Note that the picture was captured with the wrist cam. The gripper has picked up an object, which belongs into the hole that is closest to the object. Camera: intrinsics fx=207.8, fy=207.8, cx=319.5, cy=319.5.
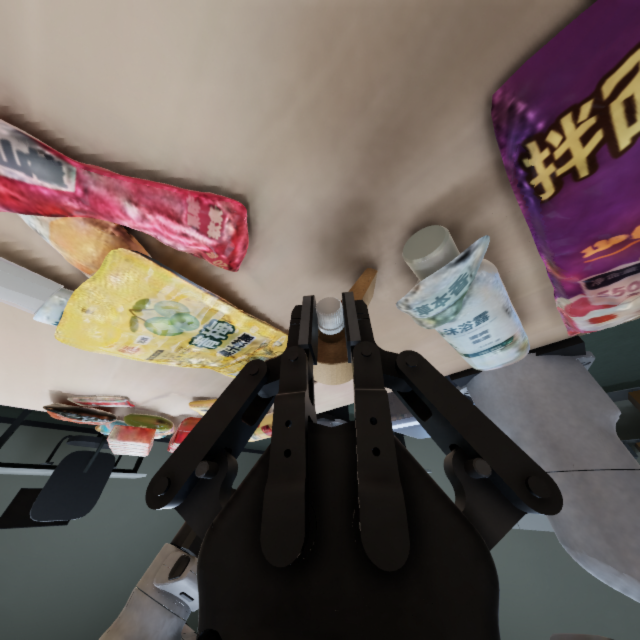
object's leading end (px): (331, 324)
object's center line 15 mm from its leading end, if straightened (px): (331, 308)
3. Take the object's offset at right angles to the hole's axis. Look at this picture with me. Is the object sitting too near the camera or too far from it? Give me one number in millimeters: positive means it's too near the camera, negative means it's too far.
+6.3 mm
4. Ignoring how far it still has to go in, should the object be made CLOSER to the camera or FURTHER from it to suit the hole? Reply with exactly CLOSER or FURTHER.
FURTHER
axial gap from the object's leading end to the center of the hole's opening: 15.3 mm
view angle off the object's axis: 40°
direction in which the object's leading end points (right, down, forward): [0.12, 0.66, 0.74]
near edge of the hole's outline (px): (331, 343)
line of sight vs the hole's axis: 37°
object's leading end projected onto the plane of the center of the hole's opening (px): (331, 337)
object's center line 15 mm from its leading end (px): (329, 308)
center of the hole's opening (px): (331, 330)
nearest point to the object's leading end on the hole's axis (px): (331, 317)
